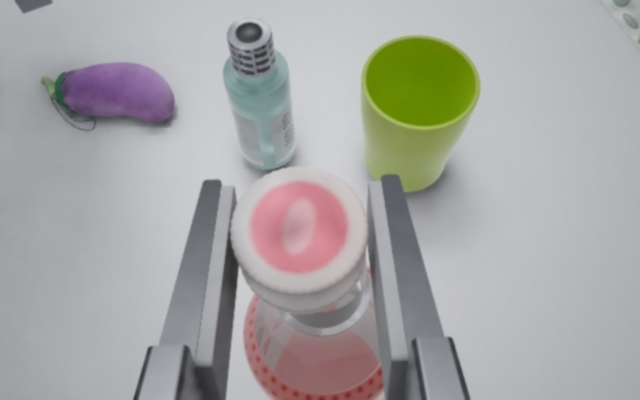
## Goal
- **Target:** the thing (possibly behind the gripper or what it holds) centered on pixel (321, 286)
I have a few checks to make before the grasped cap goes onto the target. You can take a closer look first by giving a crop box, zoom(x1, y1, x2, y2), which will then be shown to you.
zoom(100, 70, 430, 400)
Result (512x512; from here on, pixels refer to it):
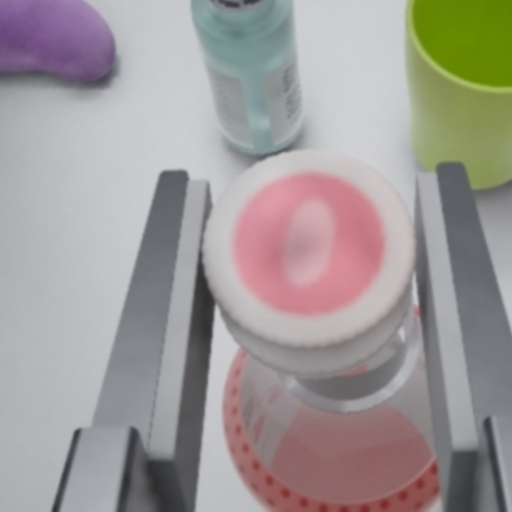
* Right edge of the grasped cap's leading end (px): (411, 275)
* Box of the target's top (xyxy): [267, 264, 420, 411]
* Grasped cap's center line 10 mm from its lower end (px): (311, 261)
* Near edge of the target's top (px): (349, 411)
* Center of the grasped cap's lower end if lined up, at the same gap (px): (341, 249)
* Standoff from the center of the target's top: 42.2 mm
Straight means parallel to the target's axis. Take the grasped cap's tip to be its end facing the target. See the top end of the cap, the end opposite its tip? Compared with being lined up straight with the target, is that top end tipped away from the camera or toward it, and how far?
Toward the camera, 4 degrees.
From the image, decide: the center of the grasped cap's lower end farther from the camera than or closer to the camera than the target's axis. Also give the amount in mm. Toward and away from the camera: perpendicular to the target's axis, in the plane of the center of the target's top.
5.1 mm closer
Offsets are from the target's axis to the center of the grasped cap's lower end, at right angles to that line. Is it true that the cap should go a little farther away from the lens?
Yes
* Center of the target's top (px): (343, 335)
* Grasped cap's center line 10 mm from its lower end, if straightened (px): (311, 256)
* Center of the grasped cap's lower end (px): (314, 282)
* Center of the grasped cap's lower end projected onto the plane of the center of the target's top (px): (322, 362)
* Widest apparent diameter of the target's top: 153 px
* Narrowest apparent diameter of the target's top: 146 px
